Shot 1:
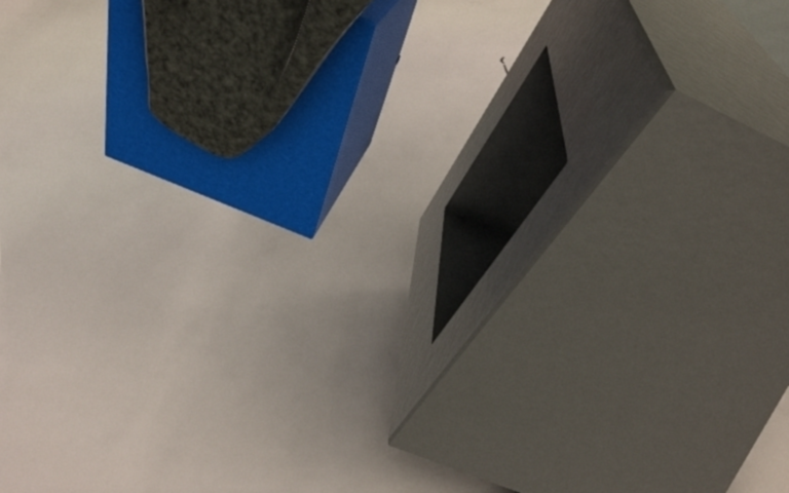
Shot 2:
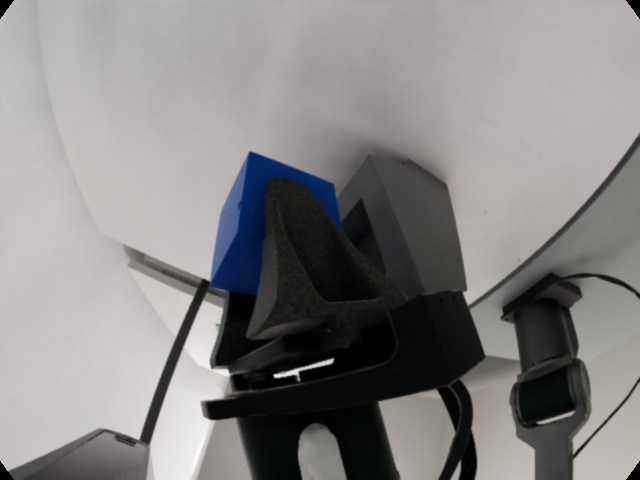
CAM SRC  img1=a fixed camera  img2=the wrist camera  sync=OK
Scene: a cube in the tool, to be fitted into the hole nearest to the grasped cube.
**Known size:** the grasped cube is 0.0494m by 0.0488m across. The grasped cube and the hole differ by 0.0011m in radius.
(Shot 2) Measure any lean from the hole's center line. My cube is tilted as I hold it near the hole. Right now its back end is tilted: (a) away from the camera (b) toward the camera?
b

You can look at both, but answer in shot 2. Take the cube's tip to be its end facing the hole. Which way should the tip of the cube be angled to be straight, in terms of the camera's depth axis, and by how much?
Toward the camera, 3°

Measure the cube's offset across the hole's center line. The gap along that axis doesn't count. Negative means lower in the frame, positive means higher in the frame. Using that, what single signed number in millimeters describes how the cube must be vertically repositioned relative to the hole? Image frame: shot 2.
-4 mm

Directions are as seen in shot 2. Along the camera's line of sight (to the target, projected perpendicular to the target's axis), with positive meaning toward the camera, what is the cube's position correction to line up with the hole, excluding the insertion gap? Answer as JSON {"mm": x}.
{"mm": -11}

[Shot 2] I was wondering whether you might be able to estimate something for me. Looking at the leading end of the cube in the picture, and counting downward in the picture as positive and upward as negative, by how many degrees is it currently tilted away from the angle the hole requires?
+10°

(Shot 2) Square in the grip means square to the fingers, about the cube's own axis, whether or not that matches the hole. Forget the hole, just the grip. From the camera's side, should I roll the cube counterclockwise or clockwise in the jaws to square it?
clockwise
